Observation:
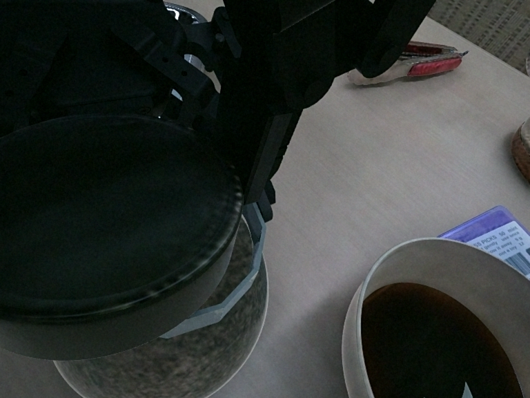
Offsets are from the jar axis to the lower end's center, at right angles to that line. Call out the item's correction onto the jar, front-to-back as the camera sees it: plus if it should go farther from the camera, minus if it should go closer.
+3.9 mm
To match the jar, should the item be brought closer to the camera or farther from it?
Farther
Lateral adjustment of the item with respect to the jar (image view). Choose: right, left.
Right
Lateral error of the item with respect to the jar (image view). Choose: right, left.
Left
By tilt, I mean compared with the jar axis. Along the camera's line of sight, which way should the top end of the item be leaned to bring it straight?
Toward the camera
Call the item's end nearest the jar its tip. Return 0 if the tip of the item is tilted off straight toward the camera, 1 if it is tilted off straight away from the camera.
0
